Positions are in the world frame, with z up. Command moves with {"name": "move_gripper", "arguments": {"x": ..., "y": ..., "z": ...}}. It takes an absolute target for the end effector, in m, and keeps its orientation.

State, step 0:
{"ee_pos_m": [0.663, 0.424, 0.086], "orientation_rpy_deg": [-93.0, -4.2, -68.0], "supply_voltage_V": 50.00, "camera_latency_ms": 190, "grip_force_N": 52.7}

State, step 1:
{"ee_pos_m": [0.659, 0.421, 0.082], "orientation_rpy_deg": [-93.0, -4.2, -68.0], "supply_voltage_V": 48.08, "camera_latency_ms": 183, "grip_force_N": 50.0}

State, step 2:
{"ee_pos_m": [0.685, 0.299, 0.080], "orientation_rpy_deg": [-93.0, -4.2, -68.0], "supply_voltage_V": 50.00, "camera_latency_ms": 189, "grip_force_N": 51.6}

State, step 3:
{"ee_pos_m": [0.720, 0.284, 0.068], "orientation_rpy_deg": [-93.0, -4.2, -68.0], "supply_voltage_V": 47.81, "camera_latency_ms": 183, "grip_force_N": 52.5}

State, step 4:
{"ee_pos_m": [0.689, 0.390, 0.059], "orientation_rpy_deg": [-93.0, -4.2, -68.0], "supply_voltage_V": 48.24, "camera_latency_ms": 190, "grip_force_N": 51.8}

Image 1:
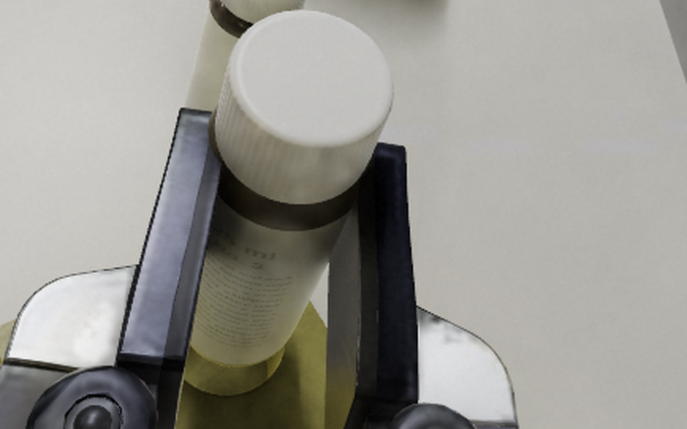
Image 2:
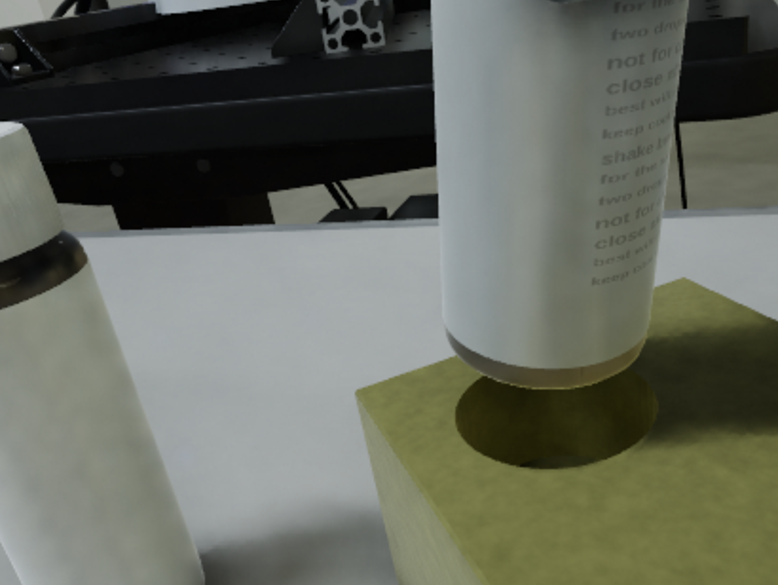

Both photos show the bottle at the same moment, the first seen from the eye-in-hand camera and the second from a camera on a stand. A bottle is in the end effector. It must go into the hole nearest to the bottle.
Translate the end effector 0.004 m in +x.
{"name": "move_gripper", "arguments": {"x": 0.693, "y": 0.390, "z": 0.059}}
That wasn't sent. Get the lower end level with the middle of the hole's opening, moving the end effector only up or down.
{"name": "move_gripper", "arguments": {"x": 0.689, "y": 0.390, "z": 0.049}}
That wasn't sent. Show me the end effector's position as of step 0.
[0.663, 0.424, 0.086]
